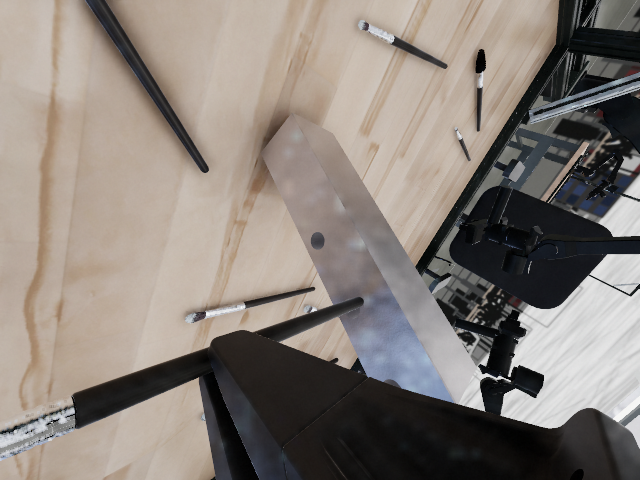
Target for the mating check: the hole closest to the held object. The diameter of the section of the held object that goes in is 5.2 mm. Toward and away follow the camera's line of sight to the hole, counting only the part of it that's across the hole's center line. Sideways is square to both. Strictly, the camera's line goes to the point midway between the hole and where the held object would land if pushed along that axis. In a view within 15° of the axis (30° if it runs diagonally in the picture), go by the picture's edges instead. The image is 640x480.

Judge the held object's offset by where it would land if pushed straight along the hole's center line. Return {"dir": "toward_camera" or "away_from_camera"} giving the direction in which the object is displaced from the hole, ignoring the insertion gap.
{"dir": "toward_camera"}
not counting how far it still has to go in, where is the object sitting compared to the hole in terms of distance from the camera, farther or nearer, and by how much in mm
nearer, 9.3 mm
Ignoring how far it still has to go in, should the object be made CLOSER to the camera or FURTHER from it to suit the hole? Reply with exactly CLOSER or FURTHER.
FURTHER
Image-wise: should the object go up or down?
Down
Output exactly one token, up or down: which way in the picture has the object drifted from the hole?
up
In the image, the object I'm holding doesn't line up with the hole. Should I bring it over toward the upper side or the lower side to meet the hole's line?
lower
